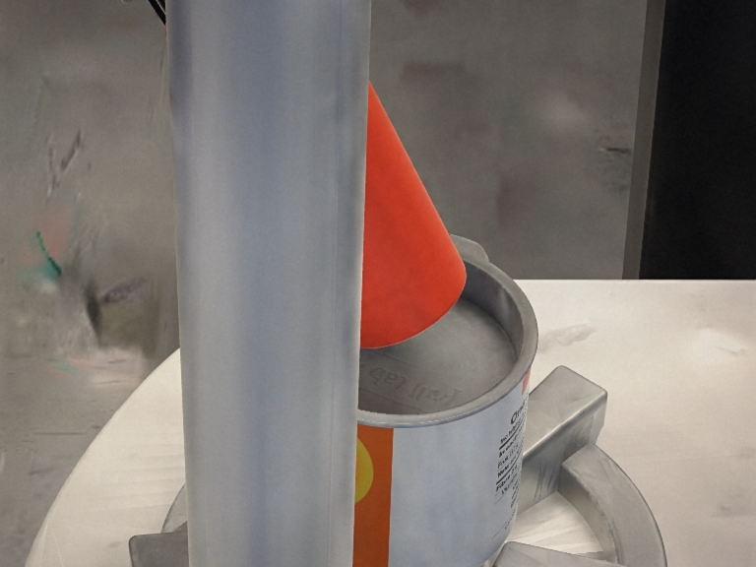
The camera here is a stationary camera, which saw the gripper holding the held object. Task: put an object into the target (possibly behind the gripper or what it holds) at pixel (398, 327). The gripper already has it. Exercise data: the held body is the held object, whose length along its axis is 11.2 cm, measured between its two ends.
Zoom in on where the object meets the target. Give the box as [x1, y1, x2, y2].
[130, 110, 580, 560]
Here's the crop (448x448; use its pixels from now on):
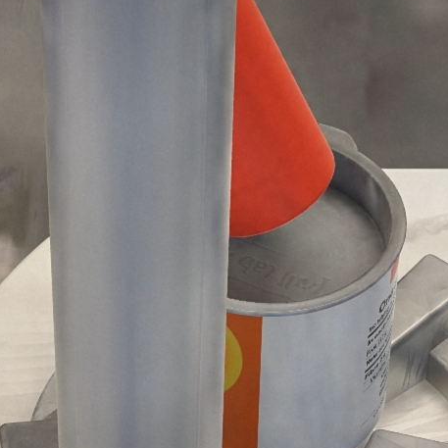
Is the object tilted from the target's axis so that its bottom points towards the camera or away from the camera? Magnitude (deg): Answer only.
5 deg towards
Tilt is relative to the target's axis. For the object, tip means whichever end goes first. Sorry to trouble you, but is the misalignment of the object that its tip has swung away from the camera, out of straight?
No
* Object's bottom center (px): (270, 191)
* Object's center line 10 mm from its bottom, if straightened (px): (270, 158)
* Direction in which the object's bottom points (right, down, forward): [0.42, 0.75, 0.51]
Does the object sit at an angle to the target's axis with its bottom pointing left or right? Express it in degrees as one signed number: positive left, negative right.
-25
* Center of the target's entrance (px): (267, 216)
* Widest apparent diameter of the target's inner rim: 247 px
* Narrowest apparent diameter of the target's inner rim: 163 px
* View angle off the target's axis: 49 deg
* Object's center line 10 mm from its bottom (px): (252, 159)
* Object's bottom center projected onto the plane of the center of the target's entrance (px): (269, 218)
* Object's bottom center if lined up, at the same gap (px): (268, 189)
